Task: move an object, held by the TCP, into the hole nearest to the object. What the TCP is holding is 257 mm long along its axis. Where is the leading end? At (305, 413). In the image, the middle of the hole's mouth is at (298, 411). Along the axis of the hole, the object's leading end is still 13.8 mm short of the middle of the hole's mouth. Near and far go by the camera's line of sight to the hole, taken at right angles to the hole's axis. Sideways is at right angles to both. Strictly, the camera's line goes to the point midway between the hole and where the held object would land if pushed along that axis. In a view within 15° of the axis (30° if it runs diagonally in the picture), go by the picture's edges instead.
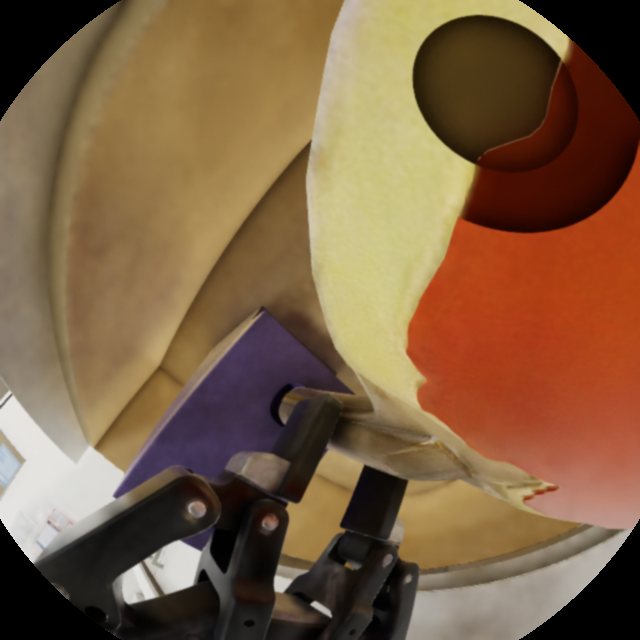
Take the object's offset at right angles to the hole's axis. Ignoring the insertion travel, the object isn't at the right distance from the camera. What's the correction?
Move it farther from the camera.

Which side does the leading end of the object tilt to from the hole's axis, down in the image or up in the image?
down

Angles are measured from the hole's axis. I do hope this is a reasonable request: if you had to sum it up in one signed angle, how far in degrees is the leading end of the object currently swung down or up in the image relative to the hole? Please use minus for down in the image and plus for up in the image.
-2°

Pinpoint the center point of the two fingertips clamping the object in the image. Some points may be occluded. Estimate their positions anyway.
(360, 429)

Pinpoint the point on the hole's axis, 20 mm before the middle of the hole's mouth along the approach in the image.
(312, 416)

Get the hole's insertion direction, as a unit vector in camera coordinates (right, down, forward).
[-0.45, 0.16, 0.88]

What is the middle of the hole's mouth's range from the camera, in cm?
16.7 cm

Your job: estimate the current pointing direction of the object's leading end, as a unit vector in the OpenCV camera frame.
[-0.46, 0.18, 0.87]

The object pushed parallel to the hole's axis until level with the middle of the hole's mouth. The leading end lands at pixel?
(296, 410)

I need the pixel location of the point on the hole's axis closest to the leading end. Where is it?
(307, 414)

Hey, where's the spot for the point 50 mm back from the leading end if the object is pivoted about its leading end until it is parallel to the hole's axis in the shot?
(354, 432)
